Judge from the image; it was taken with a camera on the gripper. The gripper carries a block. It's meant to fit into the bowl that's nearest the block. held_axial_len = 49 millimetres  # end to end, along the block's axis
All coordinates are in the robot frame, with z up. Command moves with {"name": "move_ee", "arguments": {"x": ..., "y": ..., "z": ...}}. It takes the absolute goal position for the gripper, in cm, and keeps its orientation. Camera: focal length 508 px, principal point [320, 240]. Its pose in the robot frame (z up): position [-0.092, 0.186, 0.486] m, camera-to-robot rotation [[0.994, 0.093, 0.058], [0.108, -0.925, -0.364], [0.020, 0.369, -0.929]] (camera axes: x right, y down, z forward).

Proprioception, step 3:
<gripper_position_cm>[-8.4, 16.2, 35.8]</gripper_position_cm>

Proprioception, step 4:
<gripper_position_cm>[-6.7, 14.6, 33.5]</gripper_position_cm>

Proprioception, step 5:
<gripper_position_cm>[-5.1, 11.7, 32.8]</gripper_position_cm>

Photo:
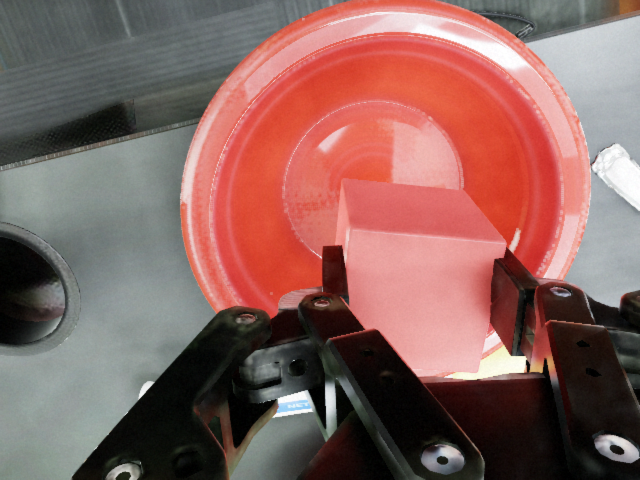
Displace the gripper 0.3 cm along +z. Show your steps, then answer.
Now at [-5.1, 11.7, 32.8]
Move by [0.0, 0.0, 0.3]
x: -5.1 + 0.0 = -5.1
y: 11.7 + 0.0 = 11.7
z: 32.8 + 0.3 = 33.1
Answer: {"name": "move_ee", "arguments": {"x": -5.1, "y": 11.7, "z": 33.1}}
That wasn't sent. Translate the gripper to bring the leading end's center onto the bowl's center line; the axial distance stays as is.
{"name": "move_ee", "arguments": {"x": -5.1, "y": 11.6, "z": 32.8}}
